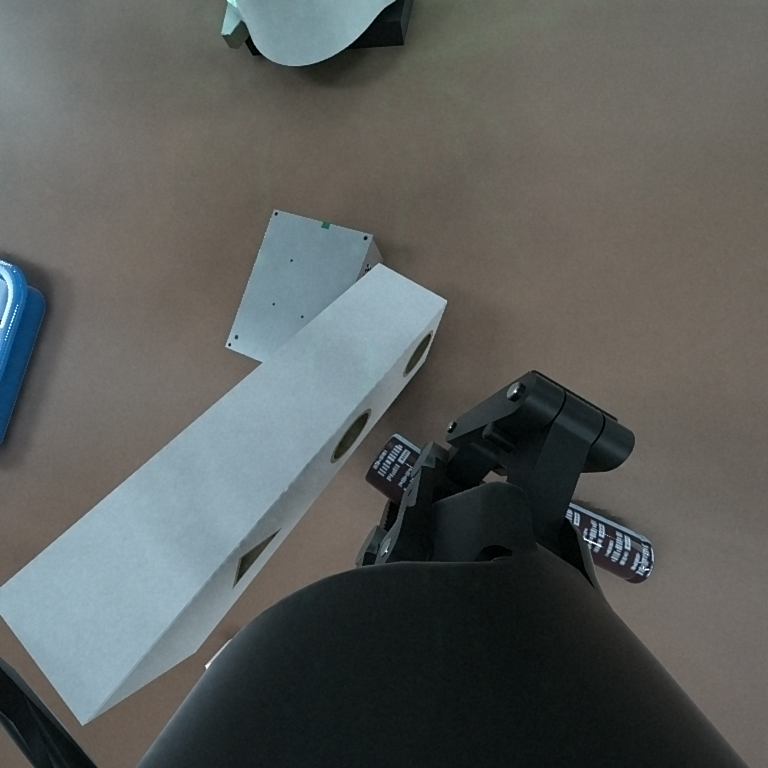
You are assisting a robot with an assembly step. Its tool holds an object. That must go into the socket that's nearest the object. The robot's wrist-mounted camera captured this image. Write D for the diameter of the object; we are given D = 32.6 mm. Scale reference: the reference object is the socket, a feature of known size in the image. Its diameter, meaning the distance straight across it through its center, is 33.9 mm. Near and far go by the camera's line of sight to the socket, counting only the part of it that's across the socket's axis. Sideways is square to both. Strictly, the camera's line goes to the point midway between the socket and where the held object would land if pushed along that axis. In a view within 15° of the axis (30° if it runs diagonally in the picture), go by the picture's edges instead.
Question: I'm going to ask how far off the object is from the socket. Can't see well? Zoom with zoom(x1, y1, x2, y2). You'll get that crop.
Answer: zoom(310, 370, 460, 520)
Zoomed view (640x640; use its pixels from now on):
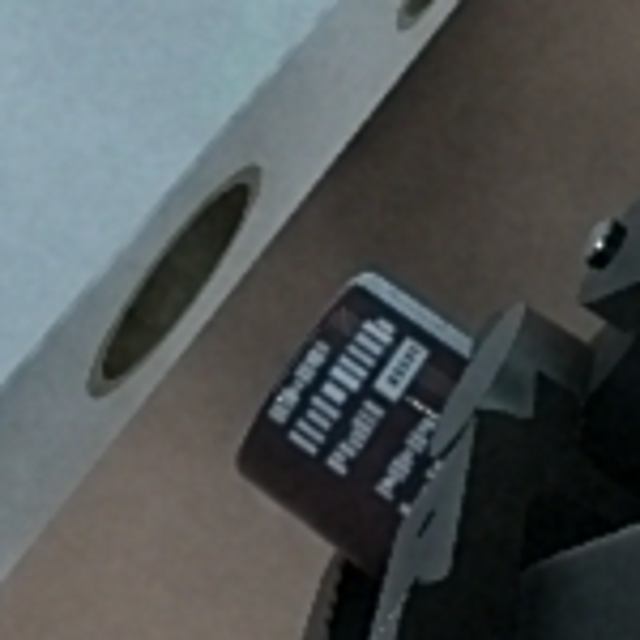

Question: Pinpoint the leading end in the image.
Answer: (299, 367)

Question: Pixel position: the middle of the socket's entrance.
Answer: (179, 280)

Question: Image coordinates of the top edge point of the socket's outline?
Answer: (248, 185)

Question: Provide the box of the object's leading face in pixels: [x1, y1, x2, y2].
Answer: [228, 269, 366, 468]

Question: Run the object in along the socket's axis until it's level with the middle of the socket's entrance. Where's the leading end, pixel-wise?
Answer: (176, 276)

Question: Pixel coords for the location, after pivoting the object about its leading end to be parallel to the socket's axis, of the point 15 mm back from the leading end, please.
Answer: (390, 433)

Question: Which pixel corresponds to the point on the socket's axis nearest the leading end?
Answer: (300, 369)

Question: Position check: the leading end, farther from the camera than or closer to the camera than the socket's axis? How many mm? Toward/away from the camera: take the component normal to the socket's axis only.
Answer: Can't tell exactly from this view: somewhere between 11 mm closer and 2 mm farther. A closer look or another angle would help.

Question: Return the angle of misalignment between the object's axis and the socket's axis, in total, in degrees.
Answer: 1
